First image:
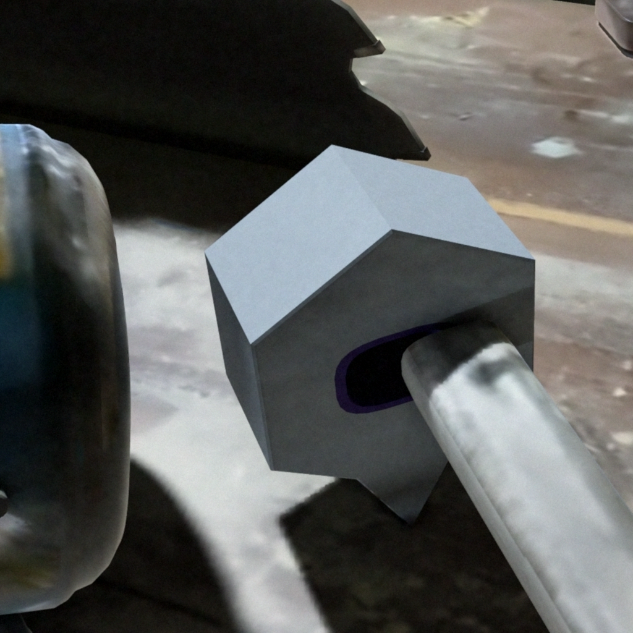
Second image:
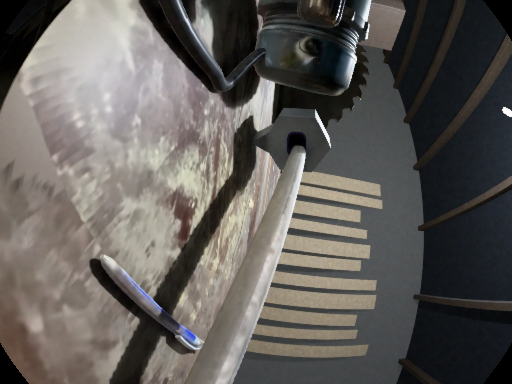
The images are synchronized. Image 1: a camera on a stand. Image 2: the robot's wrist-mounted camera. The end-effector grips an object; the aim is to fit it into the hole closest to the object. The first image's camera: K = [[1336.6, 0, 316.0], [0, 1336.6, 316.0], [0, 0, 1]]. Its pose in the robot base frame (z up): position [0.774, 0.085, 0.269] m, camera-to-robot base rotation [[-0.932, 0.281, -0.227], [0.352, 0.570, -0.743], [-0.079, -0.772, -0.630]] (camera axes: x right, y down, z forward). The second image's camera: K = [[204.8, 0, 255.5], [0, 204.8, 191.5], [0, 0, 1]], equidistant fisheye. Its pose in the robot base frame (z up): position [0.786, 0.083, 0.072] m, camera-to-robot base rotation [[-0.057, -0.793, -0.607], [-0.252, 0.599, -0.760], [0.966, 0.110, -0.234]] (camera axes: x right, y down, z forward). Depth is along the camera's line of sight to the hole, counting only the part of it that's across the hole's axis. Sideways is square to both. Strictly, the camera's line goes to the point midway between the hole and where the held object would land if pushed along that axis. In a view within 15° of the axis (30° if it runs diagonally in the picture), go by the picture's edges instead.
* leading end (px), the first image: [448, 350]
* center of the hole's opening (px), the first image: [401, 368]
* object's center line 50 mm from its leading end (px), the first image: [548, 501]
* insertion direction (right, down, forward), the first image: [-0.33, -0.58, 0.75]
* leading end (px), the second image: [298, 154]
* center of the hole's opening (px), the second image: [296, 145]
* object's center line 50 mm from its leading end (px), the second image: [291, 177]
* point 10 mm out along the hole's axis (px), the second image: [295, 148]
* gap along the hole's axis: 0.23 cm
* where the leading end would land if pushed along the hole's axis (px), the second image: [298, 154]
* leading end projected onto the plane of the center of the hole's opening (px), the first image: [444, 345]
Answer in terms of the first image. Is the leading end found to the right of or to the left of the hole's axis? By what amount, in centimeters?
right, 1.17 cm
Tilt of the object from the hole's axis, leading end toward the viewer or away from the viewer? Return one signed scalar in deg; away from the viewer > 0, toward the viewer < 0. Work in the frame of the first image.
-4
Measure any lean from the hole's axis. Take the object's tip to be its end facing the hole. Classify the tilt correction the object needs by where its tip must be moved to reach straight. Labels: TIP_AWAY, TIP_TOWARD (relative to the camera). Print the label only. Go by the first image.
TIP_AWAY
